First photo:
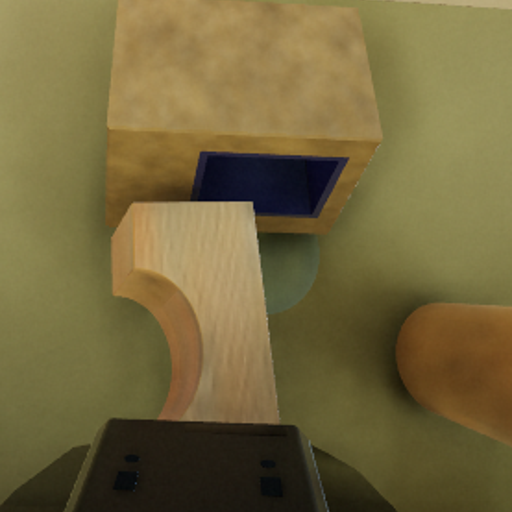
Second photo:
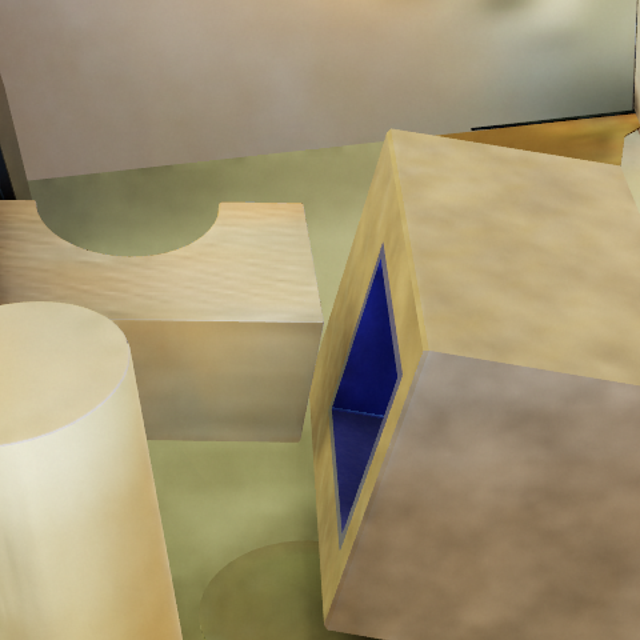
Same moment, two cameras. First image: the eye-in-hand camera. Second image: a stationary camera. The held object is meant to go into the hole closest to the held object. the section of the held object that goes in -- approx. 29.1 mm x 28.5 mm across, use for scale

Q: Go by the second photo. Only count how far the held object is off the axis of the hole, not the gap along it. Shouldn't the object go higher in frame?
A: No
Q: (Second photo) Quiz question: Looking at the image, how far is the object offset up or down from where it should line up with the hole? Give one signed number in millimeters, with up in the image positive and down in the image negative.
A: +10 mm
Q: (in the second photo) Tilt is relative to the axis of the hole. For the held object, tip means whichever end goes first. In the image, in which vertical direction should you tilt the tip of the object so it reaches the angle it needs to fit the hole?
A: Down
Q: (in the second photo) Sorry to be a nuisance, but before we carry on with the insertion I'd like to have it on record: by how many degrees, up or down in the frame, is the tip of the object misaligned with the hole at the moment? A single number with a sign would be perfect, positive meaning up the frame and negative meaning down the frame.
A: +9°
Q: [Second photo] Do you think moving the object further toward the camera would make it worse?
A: No
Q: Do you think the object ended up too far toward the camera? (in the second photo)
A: No
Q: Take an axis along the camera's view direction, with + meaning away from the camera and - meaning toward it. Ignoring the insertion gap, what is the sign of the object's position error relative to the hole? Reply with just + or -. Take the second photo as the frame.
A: +
